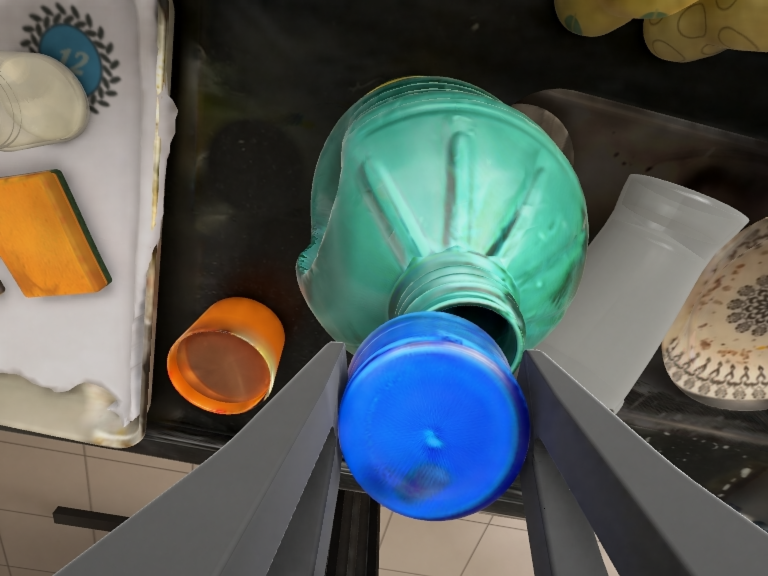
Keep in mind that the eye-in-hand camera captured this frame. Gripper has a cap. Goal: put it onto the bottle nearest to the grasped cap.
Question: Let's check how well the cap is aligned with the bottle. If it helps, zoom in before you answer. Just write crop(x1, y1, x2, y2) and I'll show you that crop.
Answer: crop(250, 236, 590, 576)
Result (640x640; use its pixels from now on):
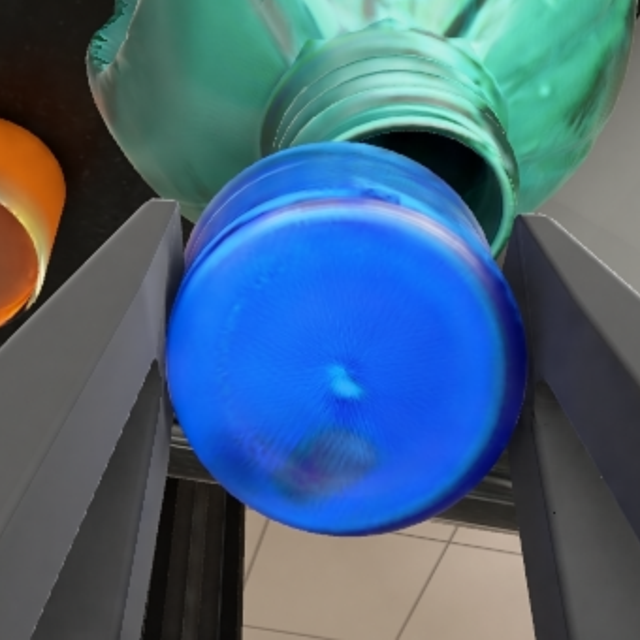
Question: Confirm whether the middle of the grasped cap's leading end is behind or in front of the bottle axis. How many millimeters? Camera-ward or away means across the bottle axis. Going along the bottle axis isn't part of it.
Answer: Behind, 2 mm
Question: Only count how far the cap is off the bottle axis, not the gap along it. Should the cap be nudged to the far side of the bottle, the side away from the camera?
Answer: No
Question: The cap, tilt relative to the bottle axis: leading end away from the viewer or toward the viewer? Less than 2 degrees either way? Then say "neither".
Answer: Away
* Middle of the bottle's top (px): (403, 220)
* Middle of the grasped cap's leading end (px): (335, 293)
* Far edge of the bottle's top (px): (417, 307)
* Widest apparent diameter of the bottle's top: 230 px
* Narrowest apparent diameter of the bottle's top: 185 px
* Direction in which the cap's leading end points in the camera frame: [0.06, -0.10, 0.99]
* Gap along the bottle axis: 9 mm
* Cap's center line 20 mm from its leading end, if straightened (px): (352, 441)
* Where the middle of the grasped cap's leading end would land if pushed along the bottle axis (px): (329, 243)
